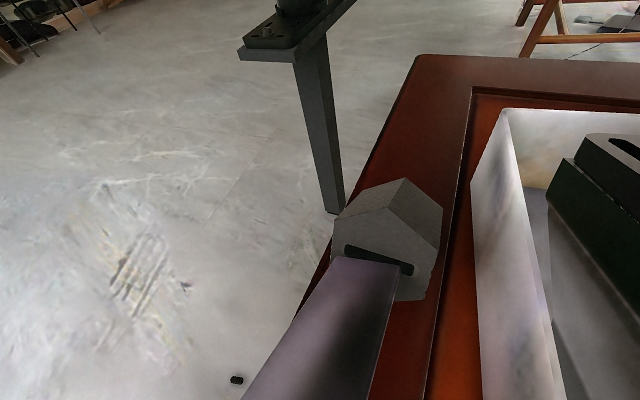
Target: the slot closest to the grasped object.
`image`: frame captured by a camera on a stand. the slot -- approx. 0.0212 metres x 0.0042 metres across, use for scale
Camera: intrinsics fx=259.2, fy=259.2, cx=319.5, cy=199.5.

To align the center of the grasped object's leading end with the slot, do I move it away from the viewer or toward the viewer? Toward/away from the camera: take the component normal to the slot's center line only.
toward
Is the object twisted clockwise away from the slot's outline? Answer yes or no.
No
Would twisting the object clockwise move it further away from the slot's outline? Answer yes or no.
No
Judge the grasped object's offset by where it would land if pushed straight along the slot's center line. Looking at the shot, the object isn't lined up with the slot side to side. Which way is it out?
Left
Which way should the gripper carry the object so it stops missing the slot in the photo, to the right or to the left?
It should carry it to the right.
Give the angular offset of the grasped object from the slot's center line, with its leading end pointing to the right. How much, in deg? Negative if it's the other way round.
-1
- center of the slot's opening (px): (377, 259)
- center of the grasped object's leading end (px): (366, 264)
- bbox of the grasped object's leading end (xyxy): [335, 255, 401, 273]
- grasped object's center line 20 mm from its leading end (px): (344, 311)
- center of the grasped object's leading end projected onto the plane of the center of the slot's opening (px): (368, 261)
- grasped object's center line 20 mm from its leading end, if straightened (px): (342, 310)
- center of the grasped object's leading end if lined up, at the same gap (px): (376, 262)
